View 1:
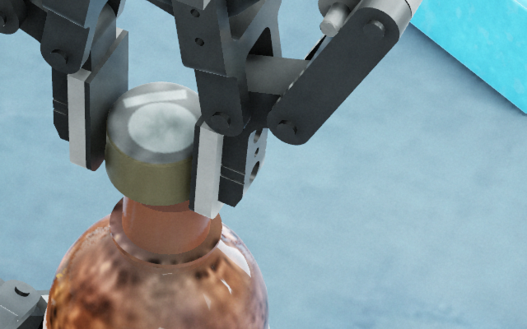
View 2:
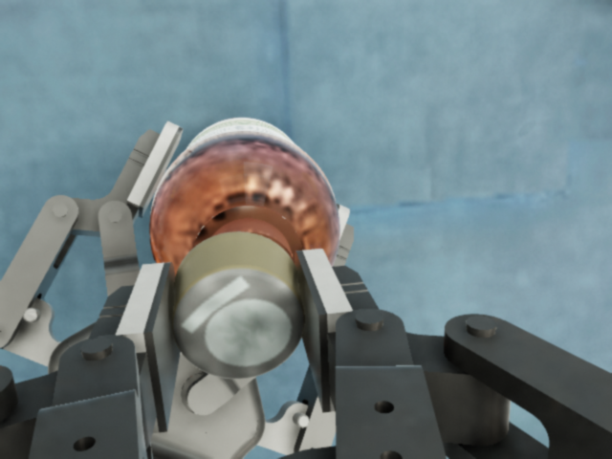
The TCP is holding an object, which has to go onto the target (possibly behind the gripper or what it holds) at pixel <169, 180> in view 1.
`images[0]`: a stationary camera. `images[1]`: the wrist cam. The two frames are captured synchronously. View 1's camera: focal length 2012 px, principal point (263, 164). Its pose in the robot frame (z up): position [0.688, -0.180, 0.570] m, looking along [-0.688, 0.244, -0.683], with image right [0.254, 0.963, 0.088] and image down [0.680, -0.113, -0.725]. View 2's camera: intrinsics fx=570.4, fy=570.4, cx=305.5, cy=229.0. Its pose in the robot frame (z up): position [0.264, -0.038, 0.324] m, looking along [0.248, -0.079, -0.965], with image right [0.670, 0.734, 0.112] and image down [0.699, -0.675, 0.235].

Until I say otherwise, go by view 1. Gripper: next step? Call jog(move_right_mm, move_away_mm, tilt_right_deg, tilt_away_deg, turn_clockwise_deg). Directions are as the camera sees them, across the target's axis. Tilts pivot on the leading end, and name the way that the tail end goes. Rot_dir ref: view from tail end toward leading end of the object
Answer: jog(2.8, -1.1, 3, 9, 0)
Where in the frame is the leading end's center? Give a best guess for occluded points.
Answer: (160, 161)
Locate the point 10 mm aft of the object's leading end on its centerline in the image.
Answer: (160, 139)
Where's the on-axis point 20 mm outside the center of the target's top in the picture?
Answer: (173, 127)
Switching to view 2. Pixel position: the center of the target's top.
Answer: (249, 279)
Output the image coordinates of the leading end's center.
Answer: (237, 288)
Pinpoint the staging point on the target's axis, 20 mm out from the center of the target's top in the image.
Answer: (251, 307)
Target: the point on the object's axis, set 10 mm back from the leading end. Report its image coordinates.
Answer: (238, 309)
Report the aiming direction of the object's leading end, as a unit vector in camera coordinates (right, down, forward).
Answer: [-0.13, -0.39, 0.91]
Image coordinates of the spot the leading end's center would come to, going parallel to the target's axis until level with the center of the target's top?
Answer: (237, 280)
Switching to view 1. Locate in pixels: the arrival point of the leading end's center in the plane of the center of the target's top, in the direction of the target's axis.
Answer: (159, 177)
